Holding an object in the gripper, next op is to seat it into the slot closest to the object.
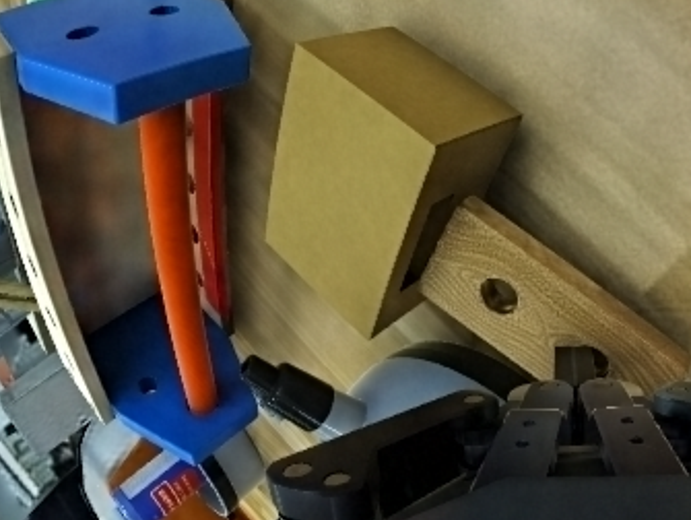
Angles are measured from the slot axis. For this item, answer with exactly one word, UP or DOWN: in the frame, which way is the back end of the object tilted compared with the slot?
UP
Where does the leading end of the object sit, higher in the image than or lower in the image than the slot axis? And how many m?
higher, 0.0042 m
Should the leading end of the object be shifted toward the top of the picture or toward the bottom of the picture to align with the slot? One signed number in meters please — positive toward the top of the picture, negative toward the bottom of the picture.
-0.0042
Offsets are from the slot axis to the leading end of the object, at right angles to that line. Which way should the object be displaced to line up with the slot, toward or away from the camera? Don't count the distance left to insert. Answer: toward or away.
toward
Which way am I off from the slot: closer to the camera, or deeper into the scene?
Deeper into the scene.
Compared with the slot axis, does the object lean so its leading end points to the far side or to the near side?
near side
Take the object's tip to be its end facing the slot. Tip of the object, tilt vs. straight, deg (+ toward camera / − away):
7°
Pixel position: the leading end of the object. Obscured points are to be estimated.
(441, 242)
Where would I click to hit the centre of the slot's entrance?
(424, 245)
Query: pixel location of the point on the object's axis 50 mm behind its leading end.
(562, 331)
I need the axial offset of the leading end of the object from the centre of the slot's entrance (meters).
0.0028 m
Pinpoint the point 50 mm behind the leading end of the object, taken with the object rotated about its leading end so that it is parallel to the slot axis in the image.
(556, 339)
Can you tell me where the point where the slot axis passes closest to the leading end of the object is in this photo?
(431, 250)
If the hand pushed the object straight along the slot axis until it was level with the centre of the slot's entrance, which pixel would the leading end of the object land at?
(435, 237)
